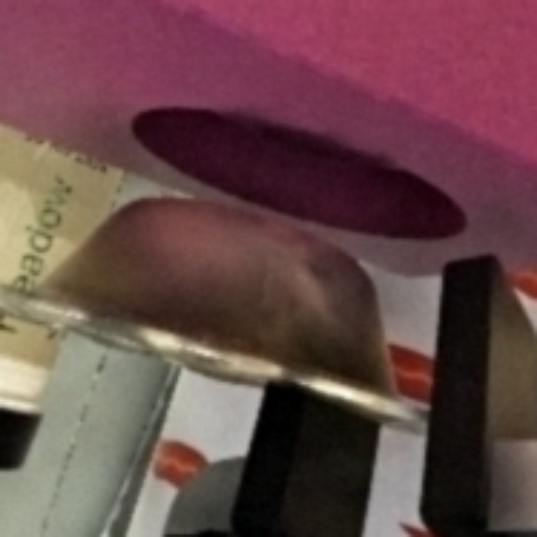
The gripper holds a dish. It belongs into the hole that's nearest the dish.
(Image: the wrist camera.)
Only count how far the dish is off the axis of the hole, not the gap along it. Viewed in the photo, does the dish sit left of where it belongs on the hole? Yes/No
Yes
